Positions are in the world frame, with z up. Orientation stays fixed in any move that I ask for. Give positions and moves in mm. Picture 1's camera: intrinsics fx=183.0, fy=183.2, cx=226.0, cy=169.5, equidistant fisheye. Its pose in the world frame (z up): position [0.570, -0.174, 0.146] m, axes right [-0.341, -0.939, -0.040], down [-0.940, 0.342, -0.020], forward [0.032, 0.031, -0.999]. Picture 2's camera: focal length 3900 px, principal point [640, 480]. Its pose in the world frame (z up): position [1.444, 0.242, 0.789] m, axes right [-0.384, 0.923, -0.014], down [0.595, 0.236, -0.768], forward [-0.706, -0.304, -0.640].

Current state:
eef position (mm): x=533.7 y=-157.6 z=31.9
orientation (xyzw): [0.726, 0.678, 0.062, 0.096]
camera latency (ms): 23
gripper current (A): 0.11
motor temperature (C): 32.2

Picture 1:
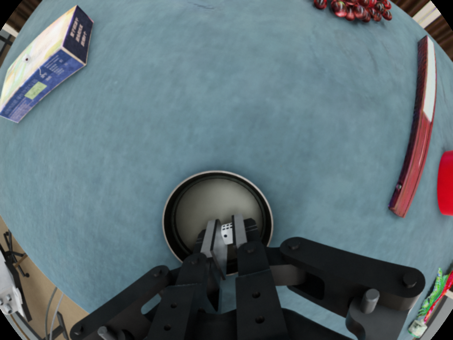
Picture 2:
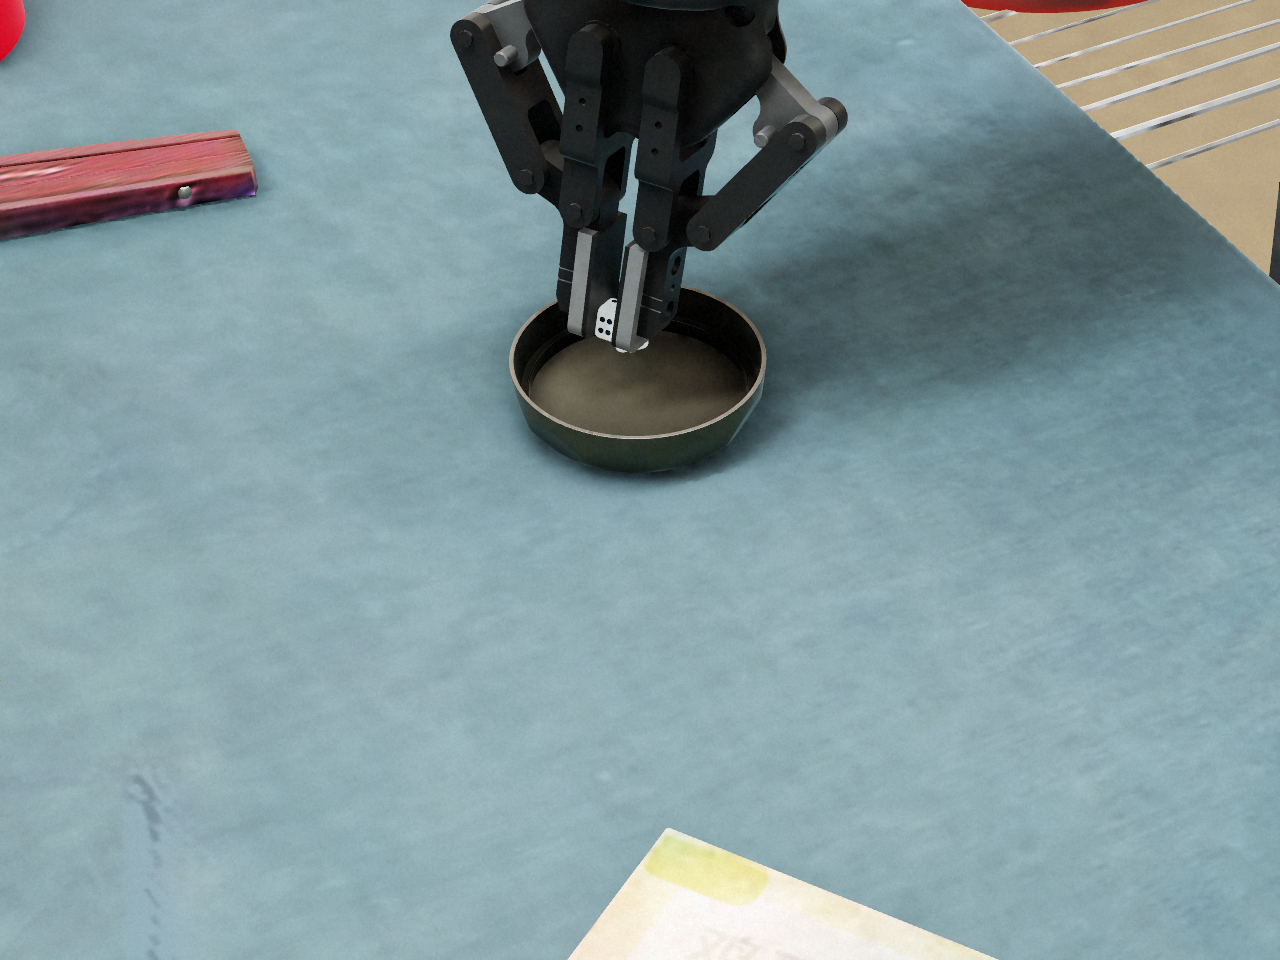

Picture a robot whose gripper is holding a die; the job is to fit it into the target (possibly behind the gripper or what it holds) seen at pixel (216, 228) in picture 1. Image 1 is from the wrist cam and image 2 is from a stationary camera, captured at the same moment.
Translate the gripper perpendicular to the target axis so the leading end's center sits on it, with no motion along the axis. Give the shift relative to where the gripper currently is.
x=3.1 y=9.6 z=0.0

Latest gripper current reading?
0.11 A
